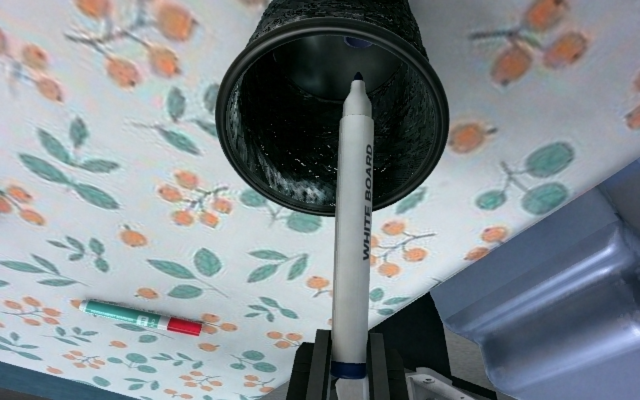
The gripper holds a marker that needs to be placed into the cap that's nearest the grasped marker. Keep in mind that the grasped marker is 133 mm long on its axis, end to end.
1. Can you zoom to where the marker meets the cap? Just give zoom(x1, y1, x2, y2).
zoom(260, 0, 410, 150)
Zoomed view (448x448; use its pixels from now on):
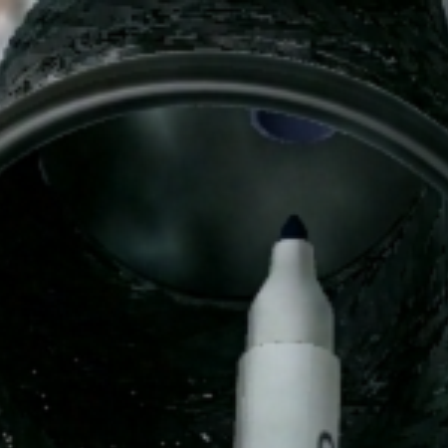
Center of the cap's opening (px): (298, 115)
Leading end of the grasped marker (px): (294, 217)
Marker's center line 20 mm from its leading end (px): (290, 330)
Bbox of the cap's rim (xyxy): [257, 88, 339, 140]
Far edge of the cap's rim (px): (297, 140)
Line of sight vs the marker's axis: 55.3 degrees
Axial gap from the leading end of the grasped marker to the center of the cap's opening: 20.4 mm
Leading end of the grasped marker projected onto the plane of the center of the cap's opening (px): (297, 104)
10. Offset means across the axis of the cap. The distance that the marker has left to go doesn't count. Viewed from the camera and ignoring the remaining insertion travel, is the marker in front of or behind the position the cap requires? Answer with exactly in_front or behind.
in_front
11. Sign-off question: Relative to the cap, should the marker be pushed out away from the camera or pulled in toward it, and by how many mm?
Out away from the camera, 2.8 mm
